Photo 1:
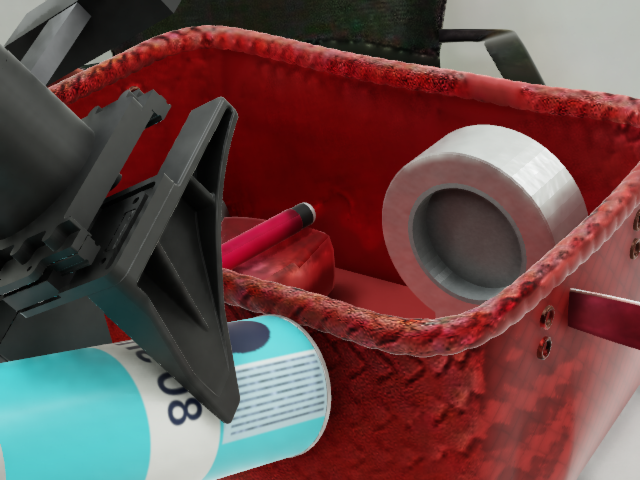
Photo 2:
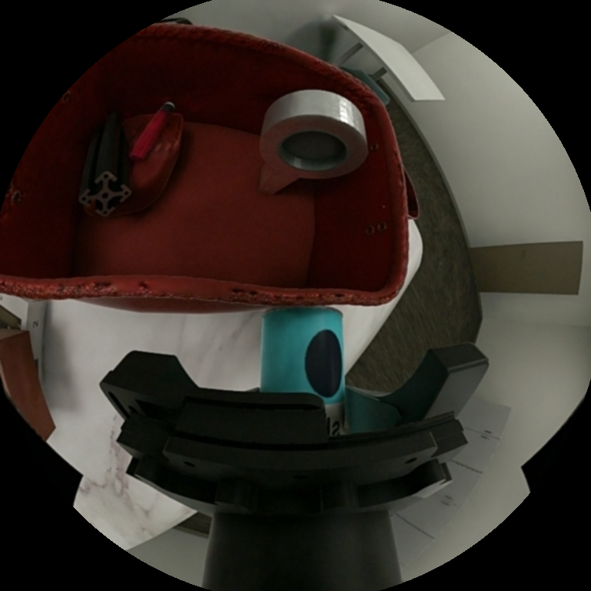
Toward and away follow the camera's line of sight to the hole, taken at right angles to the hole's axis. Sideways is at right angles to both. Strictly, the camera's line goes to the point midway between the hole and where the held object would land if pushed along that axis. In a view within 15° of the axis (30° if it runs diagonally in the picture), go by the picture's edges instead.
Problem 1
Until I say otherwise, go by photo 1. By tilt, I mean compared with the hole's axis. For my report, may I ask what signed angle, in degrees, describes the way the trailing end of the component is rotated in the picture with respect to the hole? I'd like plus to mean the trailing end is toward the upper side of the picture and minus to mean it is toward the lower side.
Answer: +19°
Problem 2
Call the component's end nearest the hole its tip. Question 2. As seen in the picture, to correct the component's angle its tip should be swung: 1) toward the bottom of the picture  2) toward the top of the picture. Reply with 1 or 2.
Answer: 2
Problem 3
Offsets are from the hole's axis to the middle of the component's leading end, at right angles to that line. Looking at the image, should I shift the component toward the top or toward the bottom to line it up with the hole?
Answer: Shift it toward the bottom of the image.
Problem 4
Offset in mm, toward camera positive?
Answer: -1.2 mm
